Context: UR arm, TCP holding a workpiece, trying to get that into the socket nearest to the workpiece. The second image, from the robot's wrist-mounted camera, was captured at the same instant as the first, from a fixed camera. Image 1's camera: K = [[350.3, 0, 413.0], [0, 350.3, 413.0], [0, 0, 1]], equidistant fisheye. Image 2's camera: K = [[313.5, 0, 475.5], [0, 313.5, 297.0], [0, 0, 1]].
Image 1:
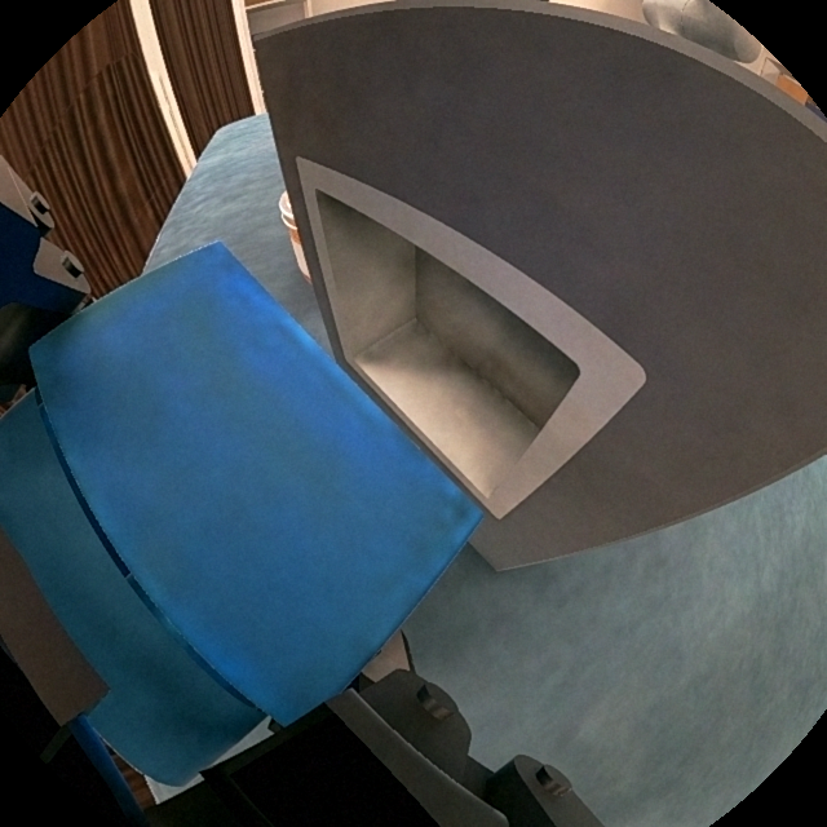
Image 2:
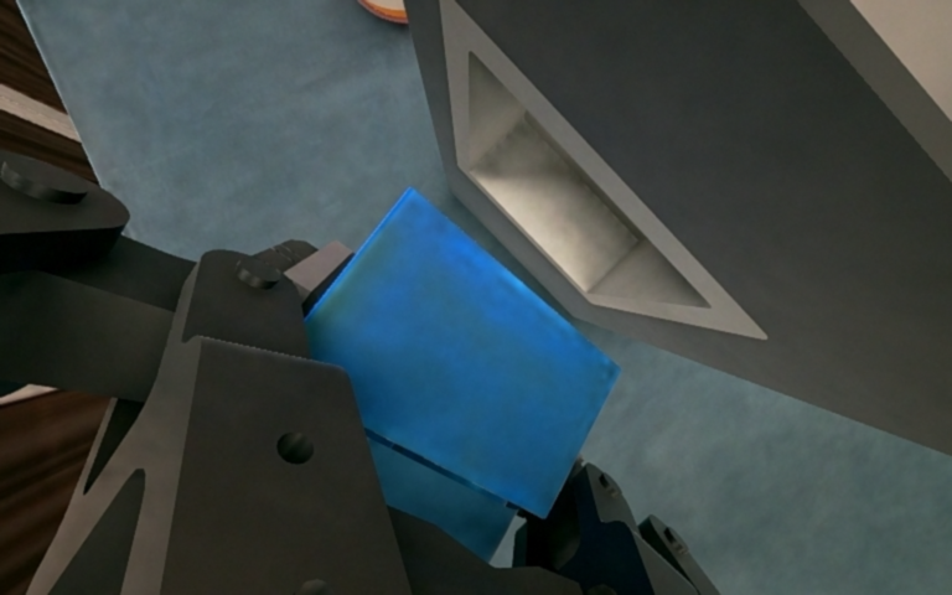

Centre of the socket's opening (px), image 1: (413, 360)
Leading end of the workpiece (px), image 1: (303, 438)
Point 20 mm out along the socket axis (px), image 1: (344, 409)
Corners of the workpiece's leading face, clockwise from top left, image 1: (218, 237), (488, 516), (366, 553), (230, 402)
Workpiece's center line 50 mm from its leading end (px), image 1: (125, 590)
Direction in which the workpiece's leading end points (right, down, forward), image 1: [0.60, -0.55, 0.58]
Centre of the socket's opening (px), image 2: (549, 217)
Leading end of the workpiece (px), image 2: (474, 292)
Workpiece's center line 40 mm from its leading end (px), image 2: (392, 413)
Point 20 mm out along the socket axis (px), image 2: (501, 265)
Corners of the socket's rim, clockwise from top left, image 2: (468, 47), (714, 309), (586, 293), (469, 172)
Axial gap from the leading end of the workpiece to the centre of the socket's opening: 31.1 mm
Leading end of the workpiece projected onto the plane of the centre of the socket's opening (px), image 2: (550, 216)
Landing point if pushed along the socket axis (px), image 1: (413, 359)
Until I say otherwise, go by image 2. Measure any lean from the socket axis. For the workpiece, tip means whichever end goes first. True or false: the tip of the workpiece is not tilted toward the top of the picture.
False
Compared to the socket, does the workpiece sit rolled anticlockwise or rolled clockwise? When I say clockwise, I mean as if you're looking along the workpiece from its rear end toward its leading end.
Clockwise
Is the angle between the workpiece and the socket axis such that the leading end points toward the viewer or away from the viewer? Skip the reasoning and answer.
Away
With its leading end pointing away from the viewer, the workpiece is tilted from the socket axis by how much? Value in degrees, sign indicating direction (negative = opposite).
15
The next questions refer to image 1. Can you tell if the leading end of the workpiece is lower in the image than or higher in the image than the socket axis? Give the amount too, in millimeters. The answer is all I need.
Higher, 0.4 mm
